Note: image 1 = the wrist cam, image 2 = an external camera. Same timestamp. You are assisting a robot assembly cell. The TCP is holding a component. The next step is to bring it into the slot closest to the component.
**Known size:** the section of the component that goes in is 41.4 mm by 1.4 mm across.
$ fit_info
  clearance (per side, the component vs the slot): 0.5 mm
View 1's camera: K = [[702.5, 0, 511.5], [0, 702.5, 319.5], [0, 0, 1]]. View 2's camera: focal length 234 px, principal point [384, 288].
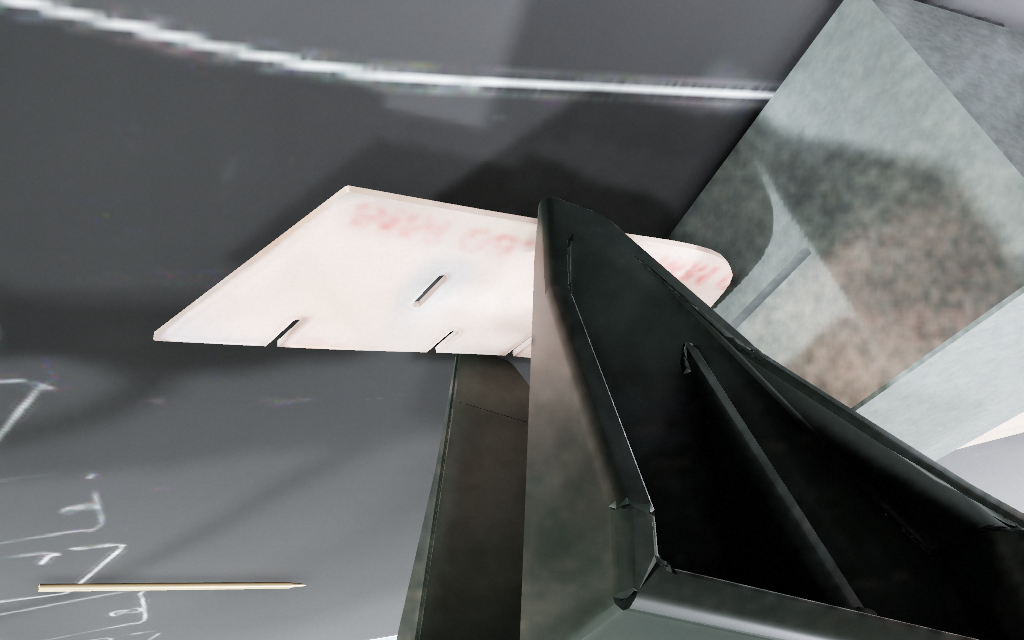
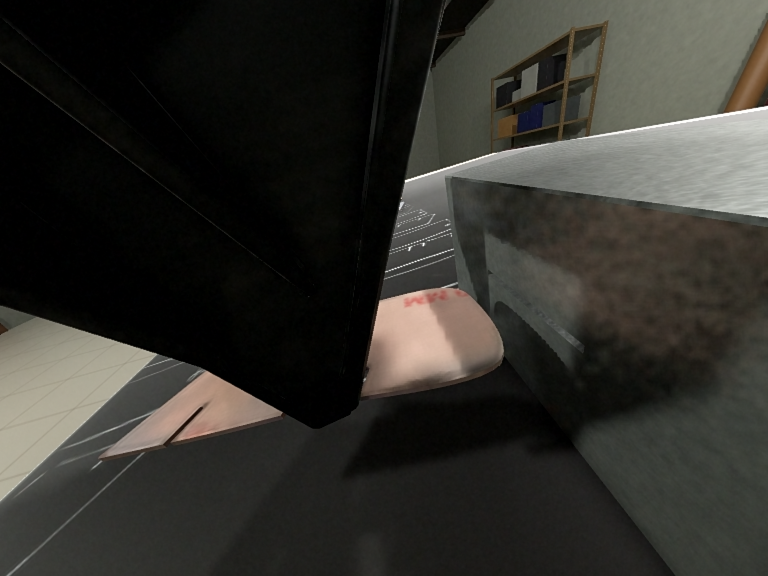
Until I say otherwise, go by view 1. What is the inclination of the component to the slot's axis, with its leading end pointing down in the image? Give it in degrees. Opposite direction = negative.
0.2

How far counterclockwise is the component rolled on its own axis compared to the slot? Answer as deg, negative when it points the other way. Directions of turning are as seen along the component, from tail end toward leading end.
-0.2

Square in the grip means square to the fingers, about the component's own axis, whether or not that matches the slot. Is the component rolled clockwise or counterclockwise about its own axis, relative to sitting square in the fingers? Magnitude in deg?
Clockwise, 4.1°
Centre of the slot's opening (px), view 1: [748, 310]
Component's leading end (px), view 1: [702, 312]
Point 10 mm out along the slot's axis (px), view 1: [712, 308]
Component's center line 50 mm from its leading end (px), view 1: [491, 301]
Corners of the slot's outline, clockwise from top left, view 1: [806, 244], [811, 253], [700, 364], [697, 356]
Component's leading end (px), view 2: [483, 311]
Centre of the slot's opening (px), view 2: [523, 300]
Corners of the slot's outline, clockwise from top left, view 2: [487, 269], [584, 345], [583, 353], [488, 274]
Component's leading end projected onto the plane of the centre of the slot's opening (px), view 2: [524, 299]
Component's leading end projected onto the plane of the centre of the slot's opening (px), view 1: [748, 314]

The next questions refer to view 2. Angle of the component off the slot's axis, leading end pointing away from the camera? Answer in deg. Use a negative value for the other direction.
-0.3
